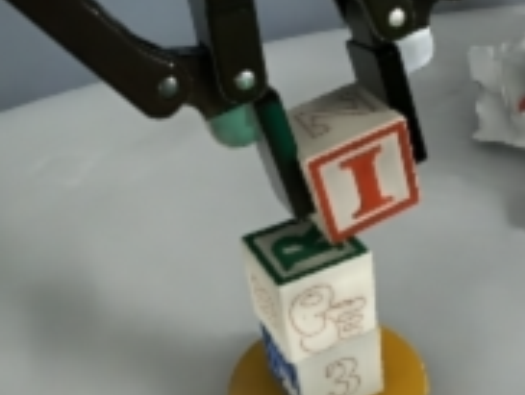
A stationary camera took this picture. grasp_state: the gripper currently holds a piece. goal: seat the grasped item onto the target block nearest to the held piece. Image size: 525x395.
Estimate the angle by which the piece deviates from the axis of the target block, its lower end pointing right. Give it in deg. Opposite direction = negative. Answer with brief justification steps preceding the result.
Lower end at [355, 199]
30 mm back along its center line: [333, 117]
If it were straight, that would be at [350, 109]
The difference has a component of 17.8 px left
At about 3.57 px/mm, that's 17.8 / 3.57 = 5.0 mm
Its top leans asin(5.0 / 30) = 10° that way, so its lower end points right
Answer: 10
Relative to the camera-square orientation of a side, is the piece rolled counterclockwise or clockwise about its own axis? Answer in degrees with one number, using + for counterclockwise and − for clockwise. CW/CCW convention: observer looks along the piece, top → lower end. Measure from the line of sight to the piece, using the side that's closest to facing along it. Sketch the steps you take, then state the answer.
Across its lower end, its midline runs from [311, 220] to [398, 179]
Square to the camera, that would run from [308, 212] to [403, 186]
So it's rolled about 17° counterclockwise
Answer: 17
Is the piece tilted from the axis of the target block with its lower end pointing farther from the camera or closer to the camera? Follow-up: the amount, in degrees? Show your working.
If it were straight, the piece would be seen about 59° from end-on
It's seen about 53° from end-on
Its top leans 59 - 53 = 6° closer to the camera, so its lower end points farther from the camera
Answer: 6° farther
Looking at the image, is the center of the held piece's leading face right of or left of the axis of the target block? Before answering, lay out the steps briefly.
Lower end at [355, 199], target block at [303, 243]
Gap along the axis ≈ 5.4 mm
Pushed straight on, it lands at [356, 214]
Its miss has a component of 55.6 px right
Scale that way ≈ 3.31 px/mm
Offset = 55.6 / 3.31 = 16.8 mm
Answer: Right
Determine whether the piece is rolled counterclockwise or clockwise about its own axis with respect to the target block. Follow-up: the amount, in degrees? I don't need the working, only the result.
4° clockwise
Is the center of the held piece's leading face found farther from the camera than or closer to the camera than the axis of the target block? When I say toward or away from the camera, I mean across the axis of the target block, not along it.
Farther
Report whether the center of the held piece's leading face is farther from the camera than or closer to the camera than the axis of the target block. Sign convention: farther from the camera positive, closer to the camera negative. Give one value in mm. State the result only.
12.8
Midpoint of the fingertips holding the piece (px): [350, 178]
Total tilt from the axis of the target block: 11°
